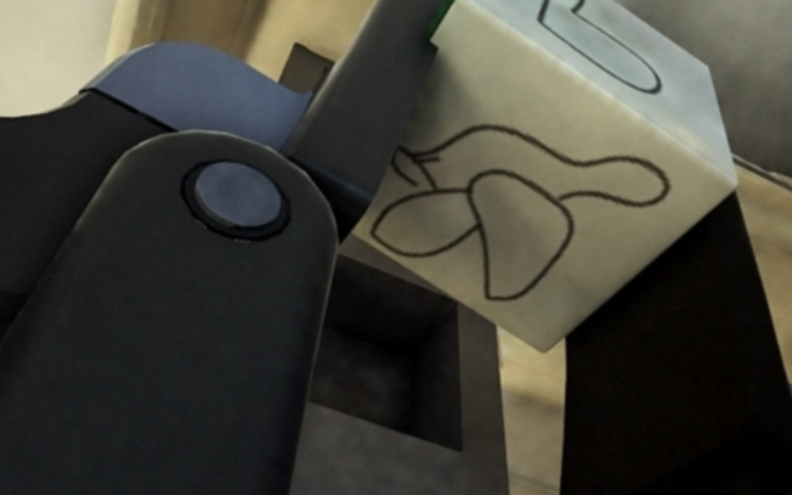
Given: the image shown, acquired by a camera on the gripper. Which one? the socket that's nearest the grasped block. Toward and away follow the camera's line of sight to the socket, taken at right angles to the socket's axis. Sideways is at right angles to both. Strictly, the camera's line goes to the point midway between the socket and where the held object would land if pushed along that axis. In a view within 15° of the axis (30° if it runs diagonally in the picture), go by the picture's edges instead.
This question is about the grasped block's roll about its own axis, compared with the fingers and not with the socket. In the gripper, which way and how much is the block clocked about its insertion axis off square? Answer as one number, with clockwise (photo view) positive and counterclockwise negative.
5.5°
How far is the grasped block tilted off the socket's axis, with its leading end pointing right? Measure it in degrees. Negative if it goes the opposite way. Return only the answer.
-2.4
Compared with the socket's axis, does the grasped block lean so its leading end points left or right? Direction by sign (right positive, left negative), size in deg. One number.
-2.4
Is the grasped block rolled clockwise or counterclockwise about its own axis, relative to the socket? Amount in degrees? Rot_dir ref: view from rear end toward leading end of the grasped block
13.5 degrees clockwise
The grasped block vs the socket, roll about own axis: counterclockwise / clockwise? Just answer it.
clockwise
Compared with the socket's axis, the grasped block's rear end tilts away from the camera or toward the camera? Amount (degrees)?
2.0 degrees toward
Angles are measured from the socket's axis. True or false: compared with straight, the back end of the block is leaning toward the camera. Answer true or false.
true
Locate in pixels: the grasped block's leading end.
(456, 217)
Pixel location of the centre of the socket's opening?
(367, 334)
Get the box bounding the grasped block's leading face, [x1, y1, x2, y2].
[311, 105, 564, 357]
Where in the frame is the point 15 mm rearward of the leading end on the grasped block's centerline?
(522, 134)
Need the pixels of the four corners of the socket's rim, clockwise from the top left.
(285, 231), (459, 301), (462, 453), (242, 379)
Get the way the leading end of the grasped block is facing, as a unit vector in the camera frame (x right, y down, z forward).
[-0.48, 0.64, 0.60]
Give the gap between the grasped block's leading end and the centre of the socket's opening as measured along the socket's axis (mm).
26
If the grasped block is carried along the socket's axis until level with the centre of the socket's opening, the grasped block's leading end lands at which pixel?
(371, 335)
